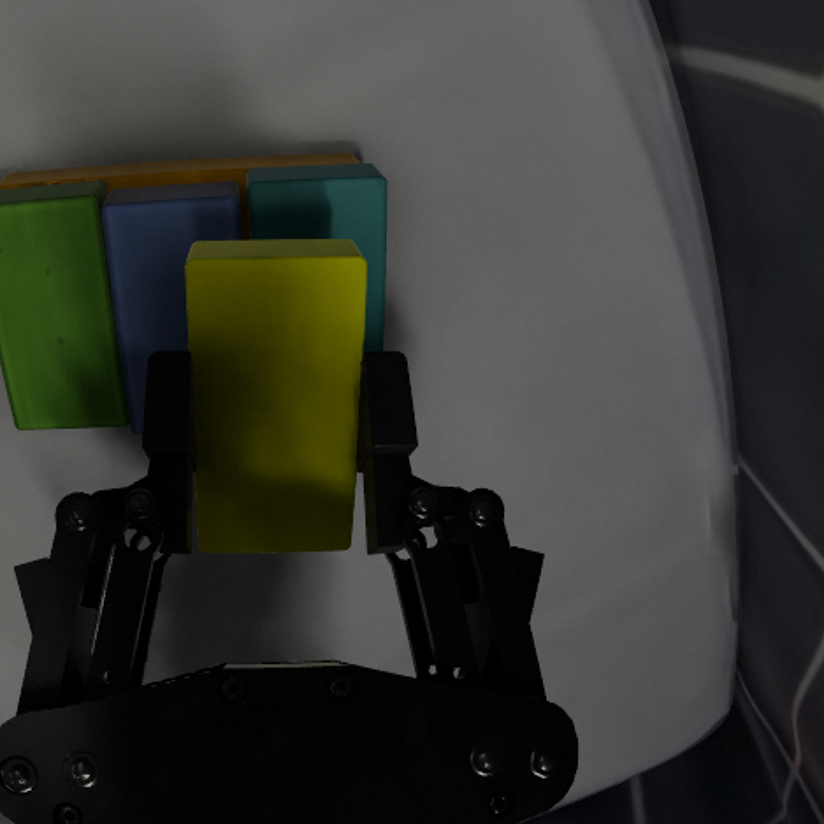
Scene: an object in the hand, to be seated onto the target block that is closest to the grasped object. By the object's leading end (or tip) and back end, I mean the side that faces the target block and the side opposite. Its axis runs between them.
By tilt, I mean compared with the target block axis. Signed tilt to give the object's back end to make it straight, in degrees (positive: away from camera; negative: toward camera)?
+6°
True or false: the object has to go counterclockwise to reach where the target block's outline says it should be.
True.
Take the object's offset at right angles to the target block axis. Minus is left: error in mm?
19.9 mm
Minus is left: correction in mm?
-19.9 mm
